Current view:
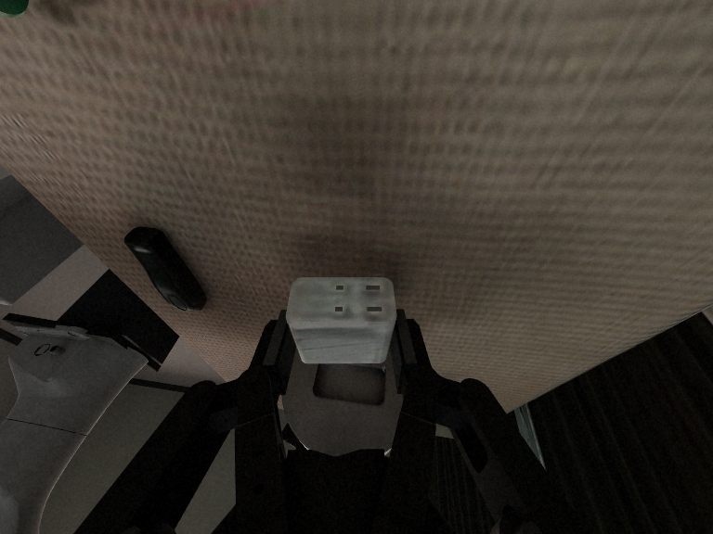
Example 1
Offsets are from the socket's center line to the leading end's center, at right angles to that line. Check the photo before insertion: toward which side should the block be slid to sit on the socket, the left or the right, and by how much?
The right, 4 mm
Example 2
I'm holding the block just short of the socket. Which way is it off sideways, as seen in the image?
Left.
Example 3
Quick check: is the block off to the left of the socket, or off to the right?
It's off to the left.
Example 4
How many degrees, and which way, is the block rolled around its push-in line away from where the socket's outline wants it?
8.0° counterclockwise.
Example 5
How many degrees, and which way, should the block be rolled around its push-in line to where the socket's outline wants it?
8.0° clockwise.
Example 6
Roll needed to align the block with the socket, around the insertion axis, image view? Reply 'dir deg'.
cw 8.0
